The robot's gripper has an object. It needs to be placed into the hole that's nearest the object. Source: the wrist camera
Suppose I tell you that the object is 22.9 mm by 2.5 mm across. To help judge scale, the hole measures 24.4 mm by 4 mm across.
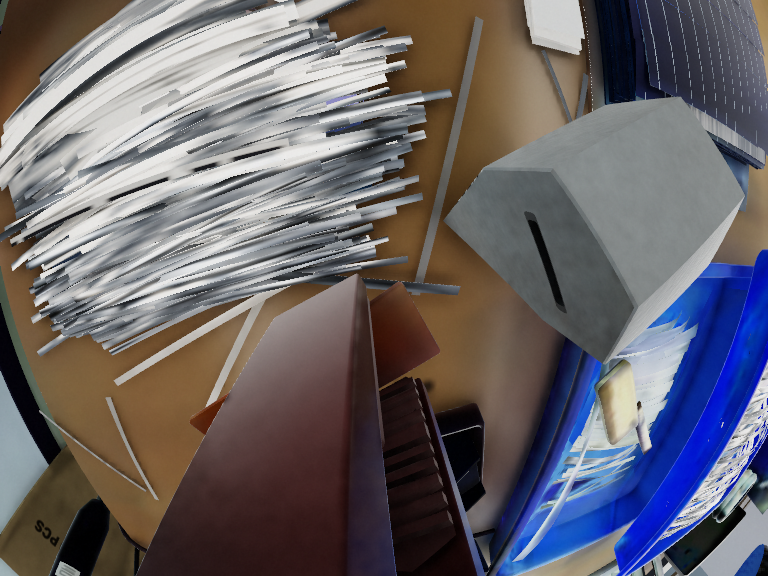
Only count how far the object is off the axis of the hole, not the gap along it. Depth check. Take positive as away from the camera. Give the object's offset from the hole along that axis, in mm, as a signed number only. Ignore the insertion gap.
+1.5
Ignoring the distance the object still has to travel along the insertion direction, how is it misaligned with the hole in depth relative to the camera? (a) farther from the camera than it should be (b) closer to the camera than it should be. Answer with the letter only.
a
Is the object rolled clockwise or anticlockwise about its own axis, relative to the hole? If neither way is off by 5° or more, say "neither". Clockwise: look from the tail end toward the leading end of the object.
clockwise
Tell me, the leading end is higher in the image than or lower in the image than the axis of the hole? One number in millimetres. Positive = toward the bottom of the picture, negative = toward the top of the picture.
-5.1
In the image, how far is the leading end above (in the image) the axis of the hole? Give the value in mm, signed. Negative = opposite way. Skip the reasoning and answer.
+5.1
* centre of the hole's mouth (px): (547, 265)
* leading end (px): (423, 318)
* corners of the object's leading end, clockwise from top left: (400, 279), (403, 284), (442, 352), (439, 347)
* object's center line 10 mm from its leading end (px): (385, 341)
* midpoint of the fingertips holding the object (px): (353, 358)
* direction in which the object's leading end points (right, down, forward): [0.85, -0.52, -0.01]
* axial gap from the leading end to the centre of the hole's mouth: 32.2 mm
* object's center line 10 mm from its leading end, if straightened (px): (385, 340)
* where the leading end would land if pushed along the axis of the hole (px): (534, 248)
